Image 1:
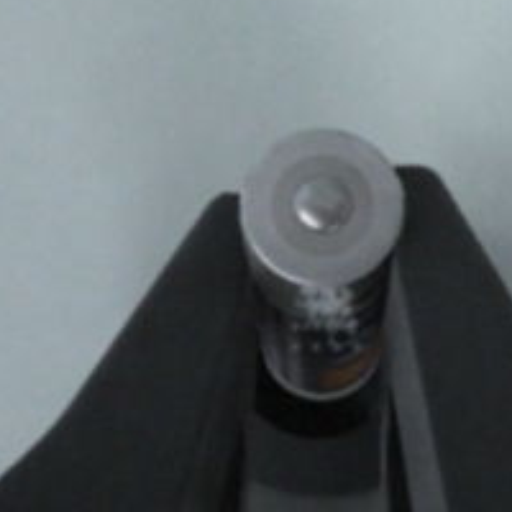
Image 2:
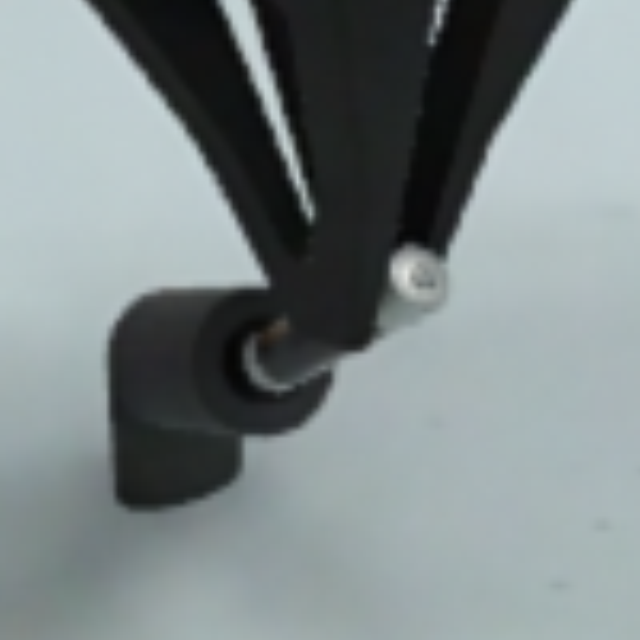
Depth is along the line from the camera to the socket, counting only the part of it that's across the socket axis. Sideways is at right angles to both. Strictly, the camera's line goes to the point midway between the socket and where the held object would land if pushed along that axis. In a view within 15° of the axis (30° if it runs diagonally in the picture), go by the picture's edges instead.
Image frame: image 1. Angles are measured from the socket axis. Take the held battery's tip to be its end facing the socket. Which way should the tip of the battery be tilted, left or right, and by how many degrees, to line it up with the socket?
Left, 4 degrees
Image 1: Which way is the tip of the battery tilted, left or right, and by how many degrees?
Right, 4 degrees
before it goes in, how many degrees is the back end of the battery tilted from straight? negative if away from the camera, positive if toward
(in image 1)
+19°
